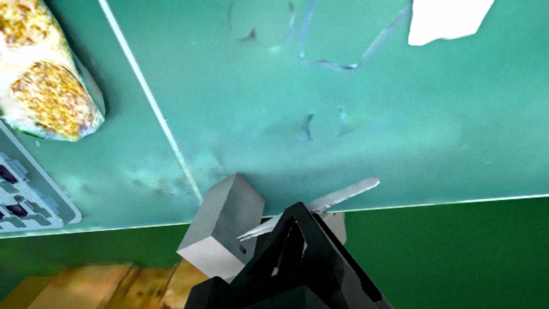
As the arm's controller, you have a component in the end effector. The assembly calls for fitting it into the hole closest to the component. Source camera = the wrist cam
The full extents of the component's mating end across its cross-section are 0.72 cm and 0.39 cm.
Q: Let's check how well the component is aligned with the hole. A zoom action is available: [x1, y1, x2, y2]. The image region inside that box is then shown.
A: [200, 190, 300, 290]
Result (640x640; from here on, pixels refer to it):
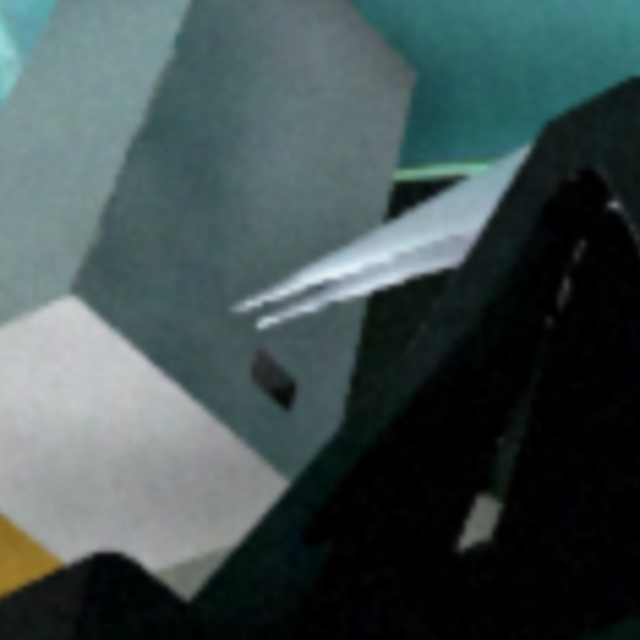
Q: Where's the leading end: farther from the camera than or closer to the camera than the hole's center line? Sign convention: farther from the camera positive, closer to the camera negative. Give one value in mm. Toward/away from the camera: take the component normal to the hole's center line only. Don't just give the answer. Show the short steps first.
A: Leading end at (245, 317), hole at (273, 380)
Gap along the axis ≈ 3.0 mm
Pushed straight in, it lands at (228, 325)
Its miss has a component of 26.6 px closer to the camera
Scale that way ≈ 5.15 px/mm
Offset = 26.6 / 5.15 = 5.2 mm
Final answer: -5.2
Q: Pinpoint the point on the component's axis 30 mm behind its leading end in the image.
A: (437, 234)
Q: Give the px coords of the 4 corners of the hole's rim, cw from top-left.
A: (258, 346), (297, 382), (289, 414), (249, 377)
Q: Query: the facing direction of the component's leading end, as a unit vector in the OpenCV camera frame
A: [-0.81, 0.46, 0.37]
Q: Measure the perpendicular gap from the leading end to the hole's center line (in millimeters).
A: 9.7 mm
